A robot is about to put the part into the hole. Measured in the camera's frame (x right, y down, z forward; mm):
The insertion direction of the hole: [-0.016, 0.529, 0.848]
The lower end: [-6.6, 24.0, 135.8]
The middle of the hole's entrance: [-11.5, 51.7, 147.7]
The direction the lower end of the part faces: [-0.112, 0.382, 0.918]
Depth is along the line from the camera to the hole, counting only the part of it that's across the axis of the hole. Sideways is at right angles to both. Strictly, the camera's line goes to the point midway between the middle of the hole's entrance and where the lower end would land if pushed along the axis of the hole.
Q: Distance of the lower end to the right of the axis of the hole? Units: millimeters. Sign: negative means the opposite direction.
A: 7.1
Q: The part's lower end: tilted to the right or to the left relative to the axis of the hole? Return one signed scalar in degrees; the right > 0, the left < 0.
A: -4
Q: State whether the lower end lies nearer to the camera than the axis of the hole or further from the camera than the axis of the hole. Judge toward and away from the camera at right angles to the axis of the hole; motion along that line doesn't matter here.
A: further
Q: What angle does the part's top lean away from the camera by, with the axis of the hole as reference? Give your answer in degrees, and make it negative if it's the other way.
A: -10
